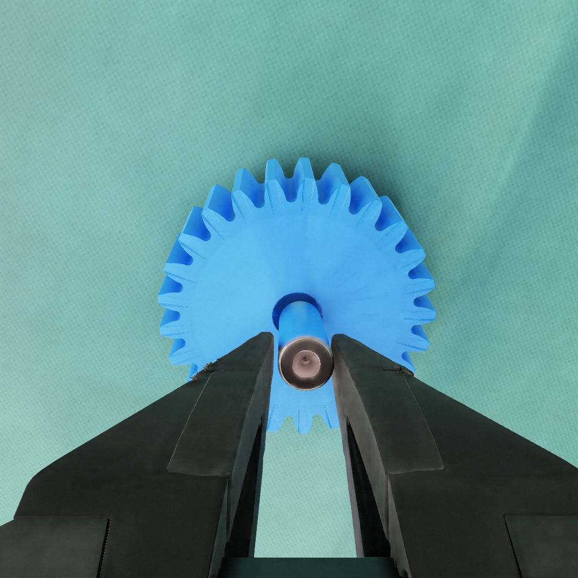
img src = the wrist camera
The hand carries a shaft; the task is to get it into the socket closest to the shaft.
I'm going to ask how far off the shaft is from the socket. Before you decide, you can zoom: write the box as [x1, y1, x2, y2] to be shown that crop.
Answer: [210, 250, 420, 460]
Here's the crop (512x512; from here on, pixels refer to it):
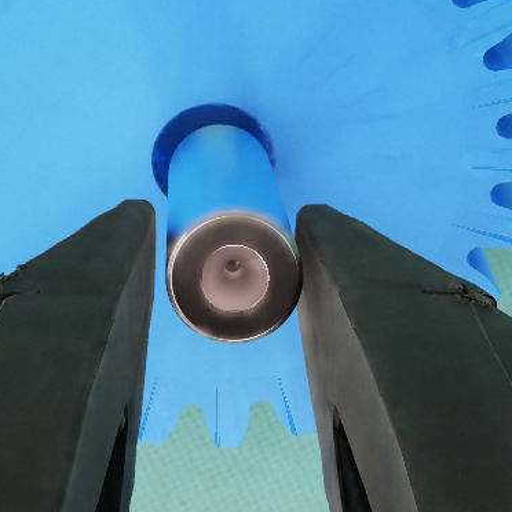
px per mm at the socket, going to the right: 8.4
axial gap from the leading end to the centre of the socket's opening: 4.1 mm
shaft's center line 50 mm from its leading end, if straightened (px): [241, 407]
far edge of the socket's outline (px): [218, 212]
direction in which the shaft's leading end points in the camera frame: [-0.01, -0.13, 0.99]
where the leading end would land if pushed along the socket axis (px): [218, 160]
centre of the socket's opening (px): [213, 160]
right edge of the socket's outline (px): [270, 155]
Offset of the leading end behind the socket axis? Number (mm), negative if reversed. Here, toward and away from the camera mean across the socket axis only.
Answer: 0.1
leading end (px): [219, 174]
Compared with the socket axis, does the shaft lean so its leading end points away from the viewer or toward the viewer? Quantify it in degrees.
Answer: away, 14 deg
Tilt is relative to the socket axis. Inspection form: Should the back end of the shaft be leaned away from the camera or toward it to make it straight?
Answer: The back end should be leaned 14° away from the camera.
